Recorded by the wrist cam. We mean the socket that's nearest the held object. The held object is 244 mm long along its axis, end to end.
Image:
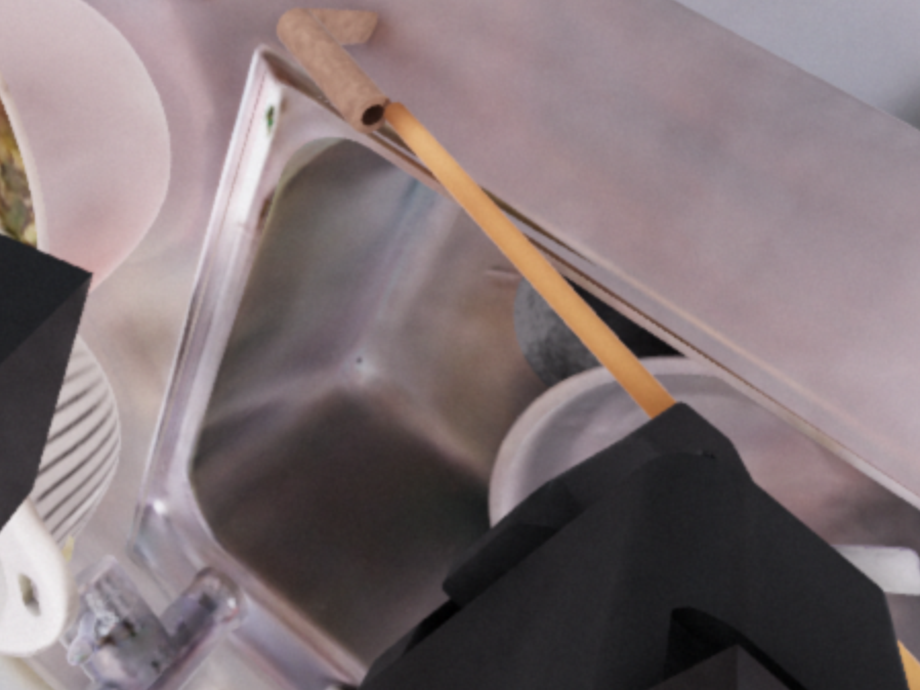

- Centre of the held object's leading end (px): (391, 109)
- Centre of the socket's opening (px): (372, 115)
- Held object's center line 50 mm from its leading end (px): (495, 224)
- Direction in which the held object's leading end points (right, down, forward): [-0.61, -0.69, 0.38]
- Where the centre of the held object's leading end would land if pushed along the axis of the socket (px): (388, 105)
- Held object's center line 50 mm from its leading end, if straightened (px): (494, 224)
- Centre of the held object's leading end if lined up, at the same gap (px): (375, 118)
